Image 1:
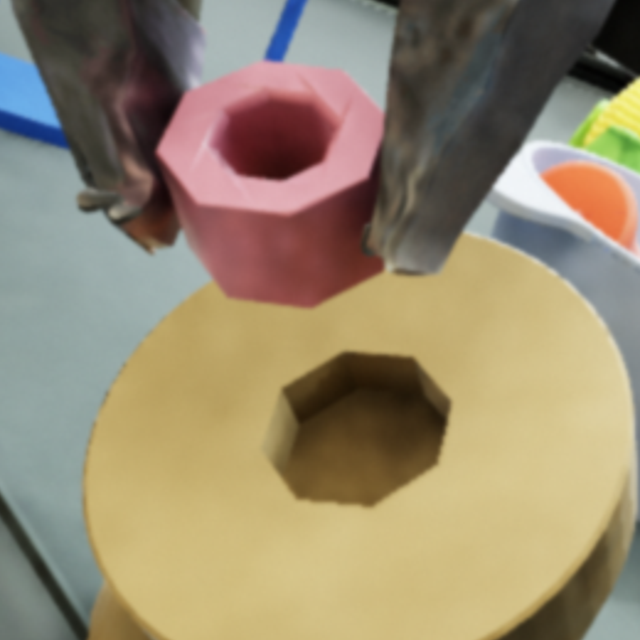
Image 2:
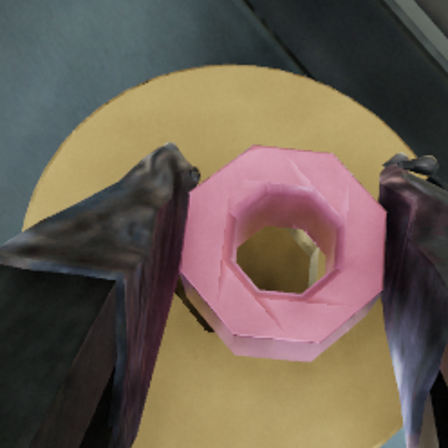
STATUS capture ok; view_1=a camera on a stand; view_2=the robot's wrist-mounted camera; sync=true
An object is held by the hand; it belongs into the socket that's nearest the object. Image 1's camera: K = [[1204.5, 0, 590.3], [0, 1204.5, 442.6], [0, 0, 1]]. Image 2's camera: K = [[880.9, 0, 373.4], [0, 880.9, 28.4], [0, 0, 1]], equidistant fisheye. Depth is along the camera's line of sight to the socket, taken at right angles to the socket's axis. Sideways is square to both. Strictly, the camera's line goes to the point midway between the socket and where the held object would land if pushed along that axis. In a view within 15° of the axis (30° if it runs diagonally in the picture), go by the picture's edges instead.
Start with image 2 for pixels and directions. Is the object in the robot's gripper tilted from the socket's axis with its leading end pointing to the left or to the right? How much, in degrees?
5° right
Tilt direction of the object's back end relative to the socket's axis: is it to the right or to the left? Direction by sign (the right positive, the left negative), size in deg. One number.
-5
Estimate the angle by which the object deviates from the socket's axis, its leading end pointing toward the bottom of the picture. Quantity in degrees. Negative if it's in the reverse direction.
-1
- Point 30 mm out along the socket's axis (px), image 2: [270, 193]
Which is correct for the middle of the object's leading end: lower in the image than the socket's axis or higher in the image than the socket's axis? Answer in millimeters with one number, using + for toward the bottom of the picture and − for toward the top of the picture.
+7.4
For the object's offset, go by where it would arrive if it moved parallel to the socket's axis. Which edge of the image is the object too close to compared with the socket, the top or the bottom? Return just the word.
bottom
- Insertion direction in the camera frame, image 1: [0.06, 0.54, 0.84]
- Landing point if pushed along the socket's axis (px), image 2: [256, 315]
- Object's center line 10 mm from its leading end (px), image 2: [283, 248]
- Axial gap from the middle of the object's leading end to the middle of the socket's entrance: 24.5 mm
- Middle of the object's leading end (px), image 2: [279, 272]
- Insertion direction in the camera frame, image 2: [-0.23, 0.50, 0.84]
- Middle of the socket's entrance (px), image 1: [357, 425]
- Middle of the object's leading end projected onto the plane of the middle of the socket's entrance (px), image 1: [352, 373]
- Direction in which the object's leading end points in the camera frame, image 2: [-0.14, 0.49, 0.86]
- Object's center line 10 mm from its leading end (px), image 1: [279, 157]
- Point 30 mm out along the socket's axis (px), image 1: [285, 249]
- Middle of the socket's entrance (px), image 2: [244, 263]
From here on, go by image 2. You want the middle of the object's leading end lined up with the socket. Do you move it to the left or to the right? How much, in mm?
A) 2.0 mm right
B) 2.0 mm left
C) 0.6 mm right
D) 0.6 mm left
B
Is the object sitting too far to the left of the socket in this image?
No
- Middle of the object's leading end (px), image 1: [297, 230]
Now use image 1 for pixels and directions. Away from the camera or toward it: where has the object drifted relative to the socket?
Away from it
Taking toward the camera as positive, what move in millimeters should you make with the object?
7.4 mm
